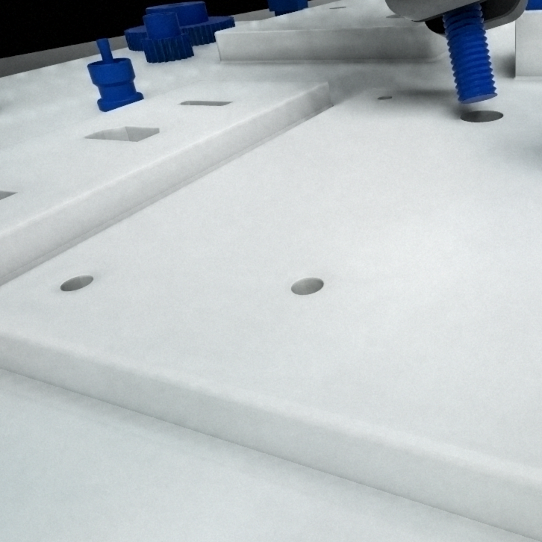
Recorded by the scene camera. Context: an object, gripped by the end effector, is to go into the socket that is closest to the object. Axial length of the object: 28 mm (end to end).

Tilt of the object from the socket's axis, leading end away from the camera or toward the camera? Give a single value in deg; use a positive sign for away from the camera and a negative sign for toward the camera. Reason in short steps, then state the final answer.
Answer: If it were straight, the object would be seen about 76° from end-on
It's seen about 99° from end-on
Its rear end leans 99 - 76 = 23° away from the camera, so its leading end points toward the camera
So: -23
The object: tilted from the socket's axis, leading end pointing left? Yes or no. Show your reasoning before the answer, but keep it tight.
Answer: Leading end at (477, 99)
10 mm back along its center line: (468, 50)
If it were straight, that would be at (476, 49)
The difference has a component of 7.8 px left
At about 5.01 px/mm, that's 7.8 / 5.01 = 1.6 mm
Its rear end leans asin(1.6 / 10) = 9° that way, so its leading end points right
So: no
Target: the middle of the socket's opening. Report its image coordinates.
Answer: (481, 115)
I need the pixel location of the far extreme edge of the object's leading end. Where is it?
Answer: (479, 102)
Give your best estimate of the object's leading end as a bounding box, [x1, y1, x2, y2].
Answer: [458, 93, 497, 104]
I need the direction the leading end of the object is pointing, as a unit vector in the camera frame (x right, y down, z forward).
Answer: [0.19, 0.98, 0.05]
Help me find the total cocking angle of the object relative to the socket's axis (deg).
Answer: 25 deg
